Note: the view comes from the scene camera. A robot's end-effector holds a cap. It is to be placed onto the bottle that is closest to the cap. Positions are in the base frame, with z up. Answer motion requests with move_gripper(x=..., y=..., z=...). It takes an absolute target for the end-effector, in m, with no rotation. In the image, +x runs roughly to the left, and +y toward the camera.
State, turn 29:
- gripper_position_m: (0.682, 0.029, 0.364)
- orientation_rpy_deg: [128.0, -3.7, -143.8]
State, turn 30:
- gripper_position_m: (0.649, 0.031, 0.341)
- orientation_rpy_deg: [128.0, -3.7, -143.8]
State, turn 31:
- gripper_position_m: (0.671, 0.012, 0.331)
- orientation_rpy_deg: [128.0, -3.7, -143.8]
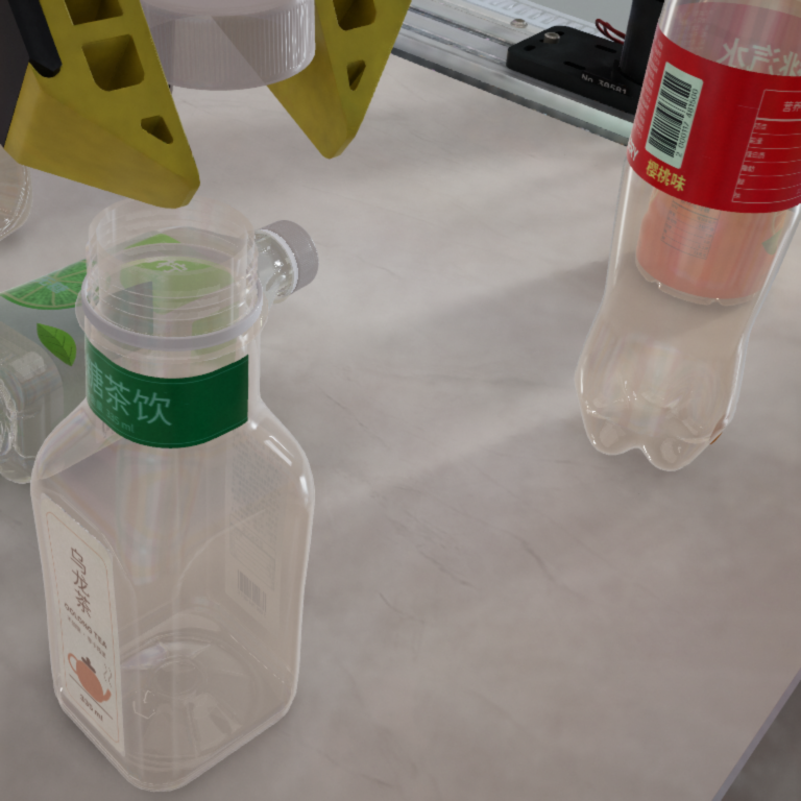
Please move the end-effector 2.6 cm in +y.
move_gripper(x=0.671, y=0.038, z=0.331)
